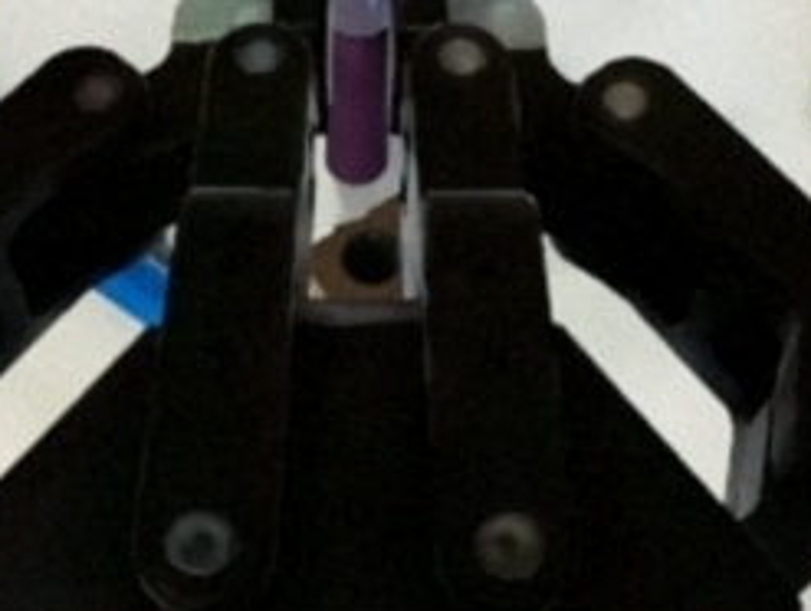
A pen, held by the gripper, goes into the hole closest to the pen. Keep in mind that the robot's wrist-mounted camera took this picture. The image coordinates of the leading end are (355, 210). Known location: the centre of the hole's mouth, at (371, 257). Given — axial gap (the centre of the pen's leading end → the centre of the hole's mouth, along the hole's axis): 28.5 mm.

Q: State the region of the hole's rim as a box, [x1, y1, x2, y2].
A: [343, 231, 400, 283]
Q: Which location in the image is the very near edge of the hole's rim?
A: (377, 283)
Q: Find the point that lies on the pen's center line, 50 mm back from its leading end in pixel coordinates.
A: (358, 28)
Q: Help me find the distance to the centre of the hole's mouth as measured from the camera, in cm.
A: 25.4 cm
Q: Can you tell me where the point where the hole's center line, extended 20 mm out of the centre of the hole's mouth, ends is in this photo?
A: (362, 217)
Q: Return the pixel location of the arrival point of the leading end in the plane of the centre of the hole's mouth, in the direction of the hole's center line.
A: (369, 269)
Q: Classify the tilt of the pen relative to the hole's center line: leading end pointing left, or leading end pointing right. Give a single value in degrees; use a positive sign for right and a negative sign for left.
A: -8.2
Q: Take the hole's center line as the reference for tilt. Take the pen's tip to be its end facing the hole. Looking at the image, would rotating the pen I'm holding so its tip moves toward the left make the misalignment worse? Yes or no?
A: Yes
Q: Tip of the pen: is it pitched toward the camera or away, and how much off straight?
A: Toward, 8.0°
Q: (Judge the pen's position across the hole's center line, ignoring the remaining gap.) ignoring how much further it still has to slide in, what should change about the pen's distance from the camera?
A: make it farther
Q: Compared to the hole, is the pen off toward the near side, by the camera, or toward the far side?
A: Toward the near side, 2.5 mm.
